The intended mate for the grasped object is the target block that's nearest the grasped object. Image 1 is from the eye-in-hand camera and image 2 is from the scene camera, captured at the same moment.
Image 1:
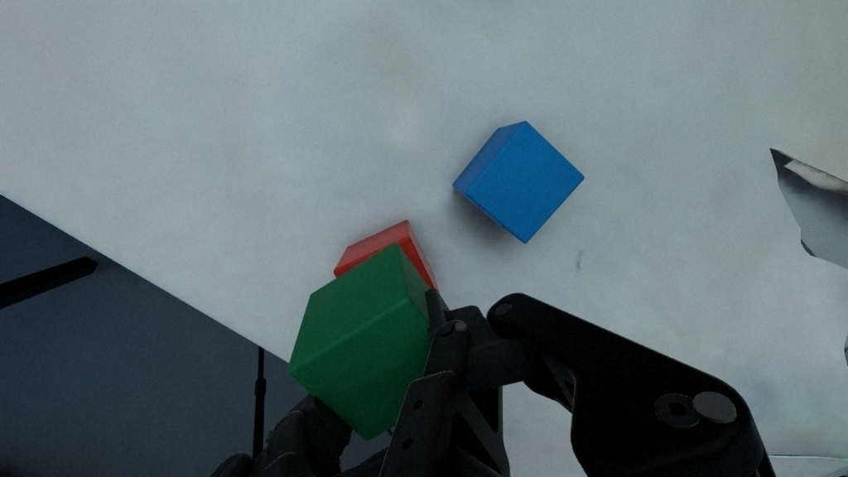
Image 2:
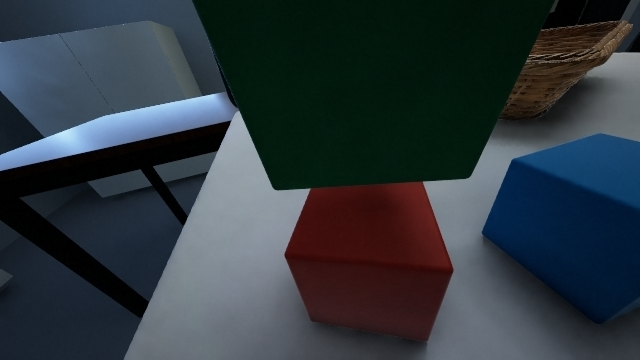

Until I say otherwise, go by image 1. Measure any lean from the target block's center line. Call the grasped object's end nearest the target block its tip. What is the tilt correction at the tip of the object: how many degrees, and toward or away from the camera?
6° away from the camera

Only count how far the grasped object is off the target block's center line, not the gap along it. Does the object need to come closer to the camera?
No.

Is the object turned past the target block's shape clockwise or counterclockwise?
counterclockwise

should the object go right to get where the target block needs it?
yes

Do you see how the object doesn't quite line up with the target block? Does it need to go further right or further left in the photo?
It needs to go further right.

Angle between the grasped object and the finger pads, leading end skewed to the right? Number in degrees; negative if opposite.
0

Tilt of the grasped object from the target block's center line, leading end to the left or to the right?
left

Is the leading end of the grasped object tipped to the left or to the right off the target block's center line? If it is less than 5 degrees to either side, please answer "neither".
left
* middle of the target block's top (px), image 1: (389,289)
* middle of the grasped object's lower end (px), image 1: (380,301)
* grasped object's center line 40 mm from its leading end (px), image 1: (384,358)
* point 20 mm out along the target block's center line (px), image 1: (387,305)
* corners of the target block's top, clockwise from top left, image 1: (331,271), (409,235), (443,306), (370,338)
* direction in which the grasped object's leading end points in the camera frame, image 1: [-0.16, -0.38, 0.91]
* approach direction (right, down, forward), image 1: [-0.07, -0.26, 0.96]
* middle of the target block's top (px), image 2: (362,205)
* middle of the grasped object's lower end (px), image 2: (358,137)
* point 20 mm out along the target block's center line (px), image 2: (360,160)
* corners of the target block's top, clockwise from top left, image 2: (315,172), (420,170), (457,271), (281,255)
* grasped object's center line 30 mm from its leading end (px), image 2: (355,31)
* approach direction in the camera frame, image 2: [0.15, 0.82, 0.55]
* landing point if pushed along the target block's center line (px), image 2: (361,195)
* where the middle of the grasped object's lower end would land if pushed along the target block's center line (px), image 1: (383,281)

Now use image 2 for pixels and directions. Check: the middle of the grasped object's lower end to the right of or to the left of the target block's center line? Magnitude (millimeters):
left, 0.5 mm

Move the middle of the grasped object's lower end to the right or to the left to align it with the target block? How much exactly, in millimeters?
right, 0.5 mm
